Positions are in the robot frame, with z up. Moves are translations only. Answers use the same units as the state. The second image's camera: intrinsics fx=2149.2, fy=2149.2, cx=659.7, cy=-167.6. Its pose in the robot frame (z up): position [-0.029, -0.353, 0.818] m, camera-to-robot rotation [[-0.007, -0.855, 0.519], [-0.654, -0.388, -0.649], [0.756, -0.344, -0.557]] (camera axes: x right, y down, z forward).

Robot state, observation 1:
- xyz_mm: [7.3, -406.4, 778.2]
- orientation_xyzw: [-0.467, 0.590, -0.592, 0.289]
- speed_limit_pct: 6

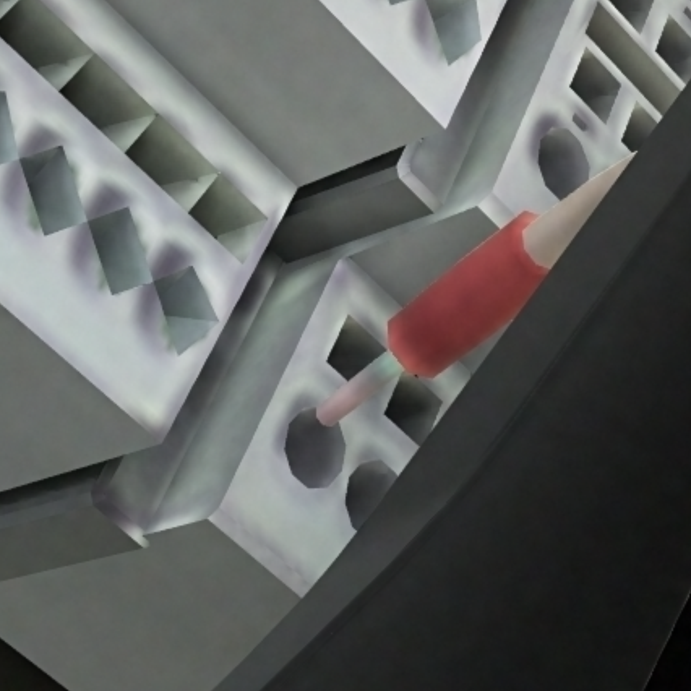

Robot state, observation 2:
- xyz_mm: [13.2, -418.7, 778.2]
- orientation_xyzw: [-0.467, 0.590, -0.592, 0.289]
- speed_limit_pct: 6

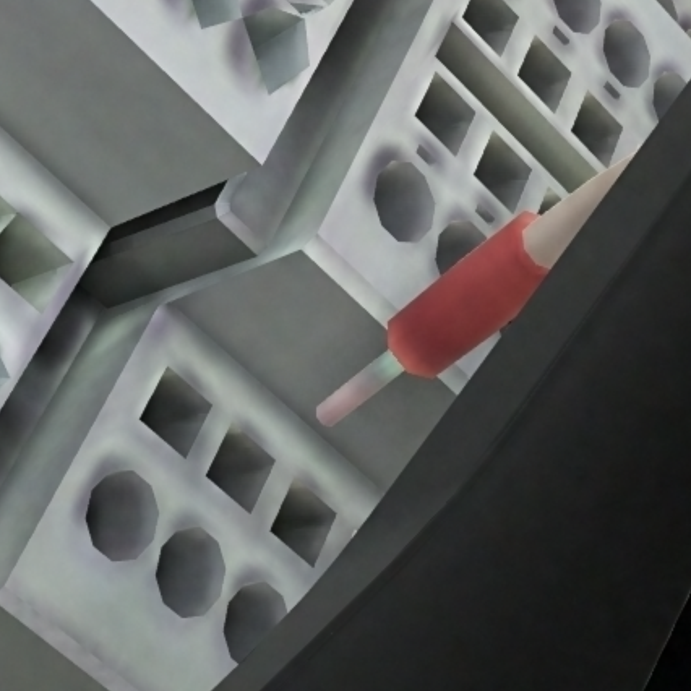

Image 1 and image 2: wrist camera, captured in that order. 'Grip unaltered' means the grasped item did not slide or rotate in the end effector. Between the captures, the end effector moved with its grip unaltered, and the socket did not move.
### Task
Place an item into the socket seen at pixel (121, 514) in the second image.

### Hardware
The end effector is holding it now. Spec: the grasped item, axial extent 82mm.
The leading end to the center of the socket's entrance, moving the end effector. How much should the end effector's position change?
[-4.1, 4.5, -9.9]

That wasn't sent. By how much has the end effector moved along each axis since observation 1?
[5.9, -12.3, 0.0]

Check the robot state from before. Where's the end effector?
[13.2, -418.7, 778.2]
